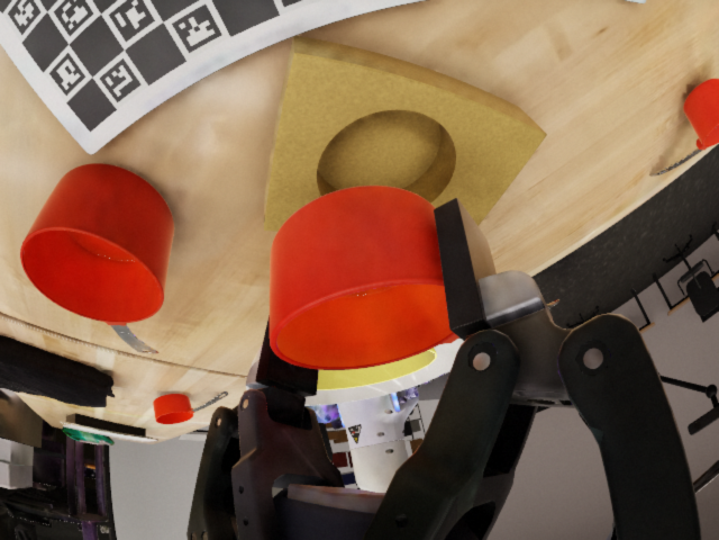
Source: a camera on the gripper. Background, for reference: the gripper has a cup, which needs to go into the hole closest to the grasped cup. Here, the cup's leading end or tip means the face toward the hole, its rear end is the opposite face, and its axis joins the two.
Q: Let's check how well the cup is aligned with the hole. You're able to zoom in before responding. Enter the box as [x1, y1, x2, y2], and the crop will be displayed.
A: [180, 0, 570, 390]
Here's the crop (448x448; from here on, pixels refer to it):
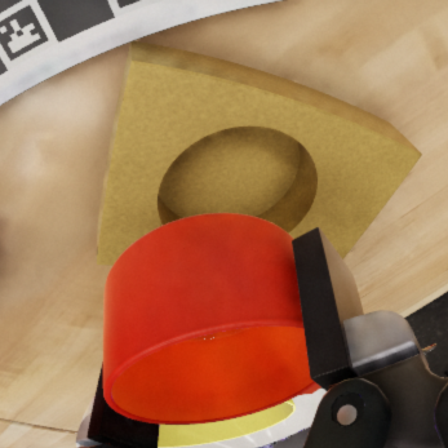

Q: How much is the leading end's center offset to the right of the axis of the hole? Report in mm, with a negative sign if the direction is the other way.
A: -19.9

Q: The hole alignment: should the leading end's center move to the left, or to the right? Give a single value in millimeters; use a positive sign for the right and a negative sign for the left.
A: 19.9

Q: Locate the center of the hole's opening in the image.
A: (240, 199)

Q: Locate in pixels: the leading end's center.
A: (205, 285)

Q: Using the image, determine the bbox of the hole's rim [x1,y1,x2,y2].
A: [157, 126, 317, 255]

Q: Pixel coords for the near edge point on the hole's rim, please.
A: (223, 129)

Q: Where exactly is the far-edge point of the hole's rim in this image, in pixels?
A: (252, 251)

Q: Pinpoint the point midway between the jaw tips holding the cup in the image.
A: (216, 294)

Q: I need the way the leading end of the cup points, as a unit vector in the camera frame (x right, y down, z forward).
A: [-0.17, -0.82, 0.55]

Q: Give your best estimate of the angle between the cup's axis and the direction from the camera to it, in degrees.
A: 53°

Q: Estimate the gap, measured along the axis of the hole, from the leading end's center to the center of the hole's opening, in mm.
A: 38.9 mm

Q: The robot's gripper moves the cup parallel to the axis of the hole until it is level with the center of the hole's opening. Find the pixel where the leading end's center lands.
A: (187, 205)
